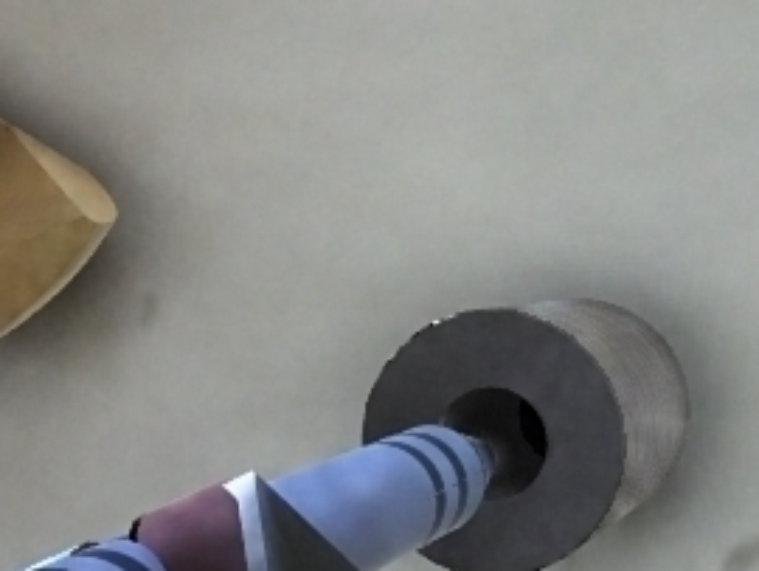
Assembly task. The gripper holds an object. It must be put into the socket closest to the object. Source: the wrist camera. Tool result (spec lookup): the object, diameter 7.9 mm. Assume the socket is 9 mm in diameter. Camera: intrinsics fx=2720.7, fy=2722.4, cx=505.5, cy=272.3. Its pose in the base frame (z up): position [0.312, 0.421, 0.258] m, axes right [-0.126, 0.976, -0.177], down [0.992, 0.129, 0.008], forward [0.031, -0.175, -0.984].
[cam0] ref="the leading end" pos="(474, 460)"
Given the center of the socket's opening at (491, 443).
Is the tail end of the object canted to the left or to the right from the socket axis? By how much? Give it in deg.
Left, 4°
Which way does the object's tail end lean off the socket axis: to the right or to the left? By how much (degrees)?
Left, 4°
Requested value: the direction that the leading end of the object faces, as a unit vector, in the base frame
[-0.04, 0.06, -1.00]
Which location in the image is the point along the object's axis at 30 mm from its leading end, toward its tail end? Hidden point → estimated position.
(361, 511)
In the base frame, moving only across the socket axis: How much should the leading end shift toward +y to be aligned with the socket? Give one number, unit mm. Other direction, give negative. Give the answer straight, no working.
-0.1
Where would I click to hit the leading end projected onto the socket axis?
(474, 450)
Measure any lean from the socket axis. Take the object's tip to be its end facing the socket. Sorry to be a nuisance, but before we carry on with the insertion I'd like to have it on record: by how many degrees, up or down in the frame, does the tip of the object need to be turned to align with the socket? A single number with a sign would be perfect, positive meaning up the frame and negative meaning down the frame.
-2°
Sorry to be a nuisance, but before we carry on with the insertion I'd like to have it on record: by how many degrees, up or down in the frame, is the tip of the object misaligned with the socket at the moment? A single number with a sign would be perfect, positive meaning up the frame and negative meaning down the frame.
+2°
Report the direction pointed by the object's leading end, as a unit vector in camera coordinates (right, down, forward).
[0.24, -0.04, 0.97]
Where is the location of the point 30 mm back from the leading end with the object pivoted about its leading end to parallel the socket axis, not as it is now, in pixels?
(388, 495)
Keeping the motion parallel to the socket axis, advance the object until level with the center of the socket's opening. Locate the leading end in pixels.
(491, 454)
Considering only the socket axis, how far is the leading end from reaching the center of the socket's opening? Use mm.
Hard to tell when looking along the axis: roughly 2 to 25 mm. A side view would help.
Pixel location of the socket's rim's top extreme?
(491, 386)
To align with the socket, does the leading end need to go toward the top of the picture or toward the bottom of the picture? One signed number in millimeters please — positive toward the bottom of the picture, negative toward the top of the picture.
-0.8
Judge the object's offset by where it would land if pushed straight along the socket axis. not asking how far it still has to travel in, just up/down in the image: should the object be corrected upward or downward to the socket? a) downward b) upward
b
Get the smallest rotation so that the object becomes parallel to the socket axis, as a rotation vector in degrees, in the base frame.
[-3, -3, 0]
